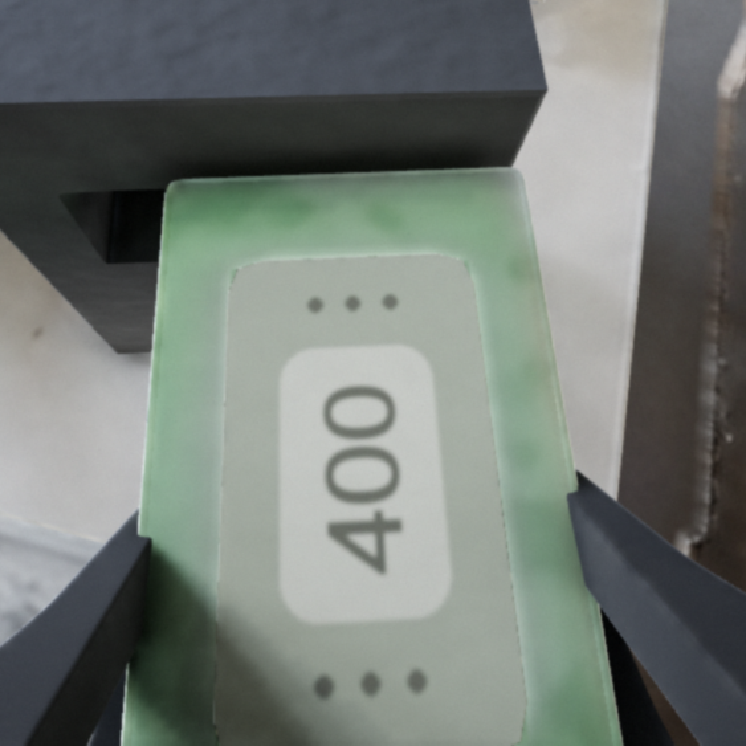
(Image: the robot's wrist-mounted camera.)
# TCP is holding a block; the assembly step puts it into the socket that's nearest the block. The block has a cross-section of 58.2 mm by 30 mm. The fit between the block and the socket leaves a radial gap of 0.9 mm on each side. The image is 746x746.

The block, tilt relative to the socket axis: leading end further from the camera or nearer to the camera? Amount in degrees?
Further, 1°
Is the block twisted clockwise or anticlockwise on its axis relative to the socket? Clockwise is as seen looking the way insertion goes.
Anticlockwise
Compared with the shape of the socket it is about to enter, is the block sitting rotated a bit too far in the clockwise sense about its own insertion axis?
No
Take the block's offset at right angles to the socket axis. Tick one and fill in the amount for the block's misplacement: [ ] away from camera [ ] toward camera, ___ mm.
Toward camera, 14 mm
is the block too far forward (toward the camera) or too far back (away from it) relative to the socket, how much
too far forward, 14 mm
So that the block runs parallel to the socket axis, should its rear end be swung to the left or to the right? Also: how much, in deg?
Right, 1°
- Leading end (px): [346, 212]
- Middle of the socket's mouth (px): [239, 226]
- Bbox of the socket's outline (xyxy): [55, 181, 399, 264]
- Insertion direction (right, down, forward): [-0.06, -0.91, 0.42]
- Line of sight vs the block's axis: 62°
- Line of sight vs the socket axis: 64°
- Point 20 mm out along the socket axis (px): [238, 323]
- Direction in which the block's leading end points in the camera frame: [-0.05, -0.90, 0.44]
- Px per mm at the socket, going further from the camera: 2.3
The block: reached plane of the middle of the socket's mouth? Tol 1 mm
No
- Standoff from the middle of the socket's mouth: 4 mm
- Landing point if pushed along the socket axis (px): [345, 190]
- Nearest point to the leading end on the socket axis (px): [239, 246]
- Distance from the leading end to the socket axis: 24 mm
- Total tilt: 1°
